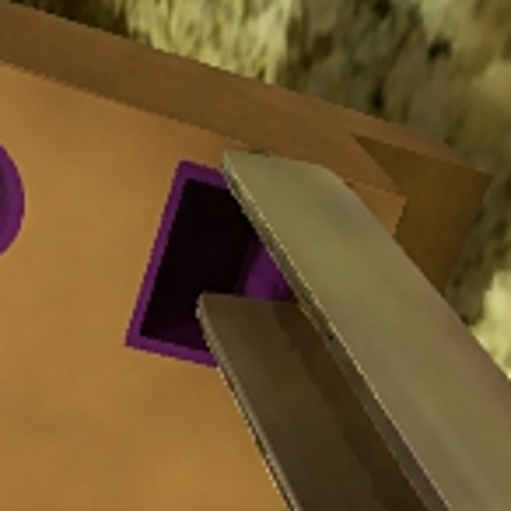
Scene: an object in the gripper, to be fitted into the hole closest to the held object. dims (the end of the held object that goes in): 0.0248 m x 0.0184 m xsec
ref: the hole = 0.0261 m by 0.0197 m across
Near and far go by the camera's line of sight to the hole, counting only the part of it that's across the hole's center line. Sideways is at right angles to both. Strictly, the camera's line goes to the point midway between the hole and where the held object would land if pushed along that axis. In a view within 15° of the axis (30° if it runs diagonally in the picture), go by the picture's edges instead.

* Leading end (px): (260, 237)
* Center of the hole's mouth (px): (223, 275)
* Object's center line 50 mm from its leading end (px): (355, 385)
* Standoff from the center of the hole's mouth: 4.1 mm
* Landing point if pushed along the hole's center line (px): (254, 227)
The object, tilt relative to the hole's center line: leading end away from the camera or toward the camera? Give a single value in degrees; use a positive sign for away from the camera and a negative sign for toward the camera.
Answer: 0
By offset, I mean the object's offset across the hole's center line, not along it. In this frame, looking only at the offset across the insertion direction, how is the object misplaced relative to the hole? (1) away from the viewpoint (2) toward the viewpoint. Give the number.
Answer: 2
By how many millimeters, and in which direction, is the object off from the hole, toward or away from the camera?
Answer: 4.4 mm toward the camera
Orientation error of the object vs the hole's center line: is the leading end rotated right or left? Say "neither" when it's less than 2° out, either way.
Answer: neither
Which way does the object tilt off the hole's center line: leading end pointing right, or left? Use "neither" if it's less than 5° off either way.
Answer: neither
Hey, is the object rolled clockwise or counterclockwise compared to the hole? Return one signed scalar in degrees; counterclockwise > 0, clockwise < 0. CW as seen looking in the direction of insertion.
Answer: +8
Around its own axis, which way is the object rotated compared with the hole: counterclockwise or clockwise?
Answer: Counterclockwise
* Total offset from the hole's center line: 9.0 mm
